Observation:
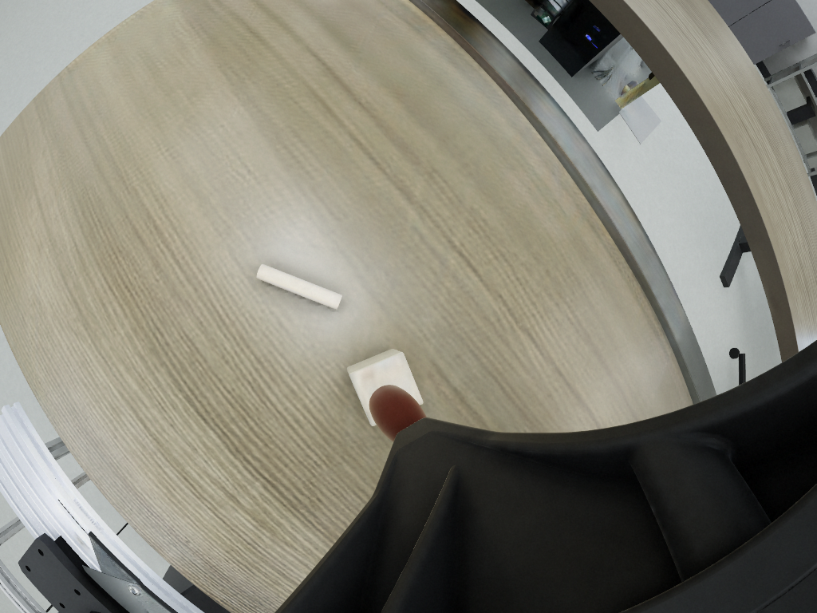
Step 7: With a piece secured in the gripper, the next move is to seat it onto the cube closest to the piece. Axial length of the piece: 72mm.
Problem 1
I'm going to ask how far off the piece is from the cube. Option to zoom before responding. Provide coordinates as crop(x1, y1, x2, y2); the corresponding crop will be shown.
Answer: crop(290, 310, 460, 480)
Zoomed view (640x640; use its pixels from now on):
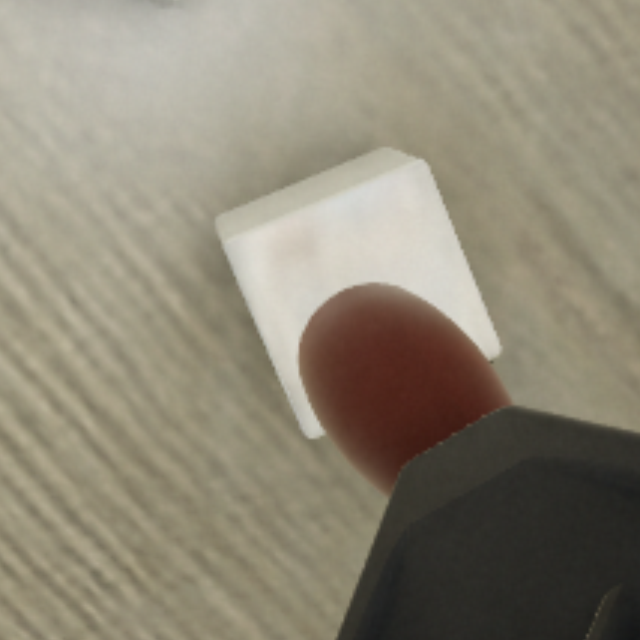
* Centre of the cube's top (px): (367, 303)
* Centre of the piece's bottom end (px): (369, 352)
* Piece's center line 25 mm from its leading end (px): (428, 426)
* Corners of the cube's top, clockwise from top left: (221, 244), (427, 158), (506, 356), (308, 443)
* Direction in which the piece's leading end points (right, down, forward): [-0.29, -0.05, 0.95]
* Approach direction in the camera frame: [-0.22, 0.04, 0.97]
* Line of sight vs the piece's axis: 22.9°
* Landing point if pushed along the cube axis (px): (346, 322)
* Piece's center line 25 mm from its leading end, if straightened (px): (410, 406)
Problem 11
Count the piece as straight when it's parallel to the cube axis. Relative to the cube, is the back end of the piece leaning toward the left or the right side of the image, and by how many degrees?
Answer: Toward the right side, 4.4 degrees
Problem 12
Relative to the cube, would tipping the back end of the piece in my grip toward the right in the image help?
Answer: No
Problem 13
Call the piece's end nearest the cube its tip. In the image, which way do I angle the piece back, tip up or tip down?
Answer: Tip down
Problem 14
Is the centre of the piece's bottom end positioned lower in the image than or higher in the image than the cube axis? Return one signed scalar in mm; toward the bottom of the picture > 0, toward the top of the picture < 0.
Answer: 2.5
